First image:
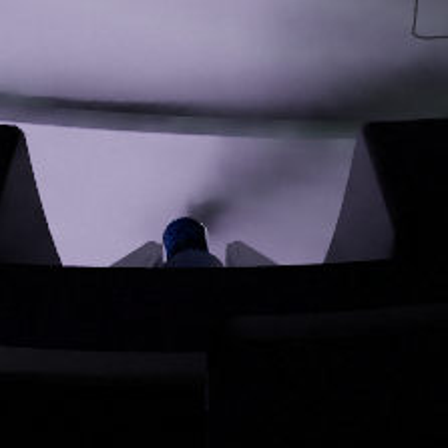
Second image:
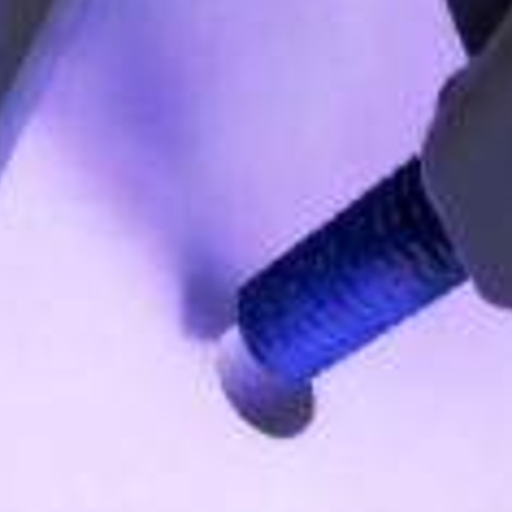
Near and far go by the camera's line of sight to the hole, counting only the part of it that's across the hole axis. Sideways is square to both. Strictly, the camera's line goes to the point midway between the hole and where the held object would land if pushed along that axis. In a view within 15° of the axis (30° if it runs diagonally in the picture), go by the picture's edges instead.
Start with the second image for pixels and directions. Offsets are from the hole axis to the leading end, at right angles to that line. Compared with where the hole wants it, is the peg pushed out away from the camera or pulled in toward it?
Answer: Pulled in
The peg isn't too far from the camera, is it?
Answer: No, it isn't.
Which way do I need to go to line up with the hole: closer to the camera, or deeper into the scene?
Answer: Deeper into the scene.
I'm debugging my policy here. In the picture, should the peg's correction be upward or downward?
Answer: Downward
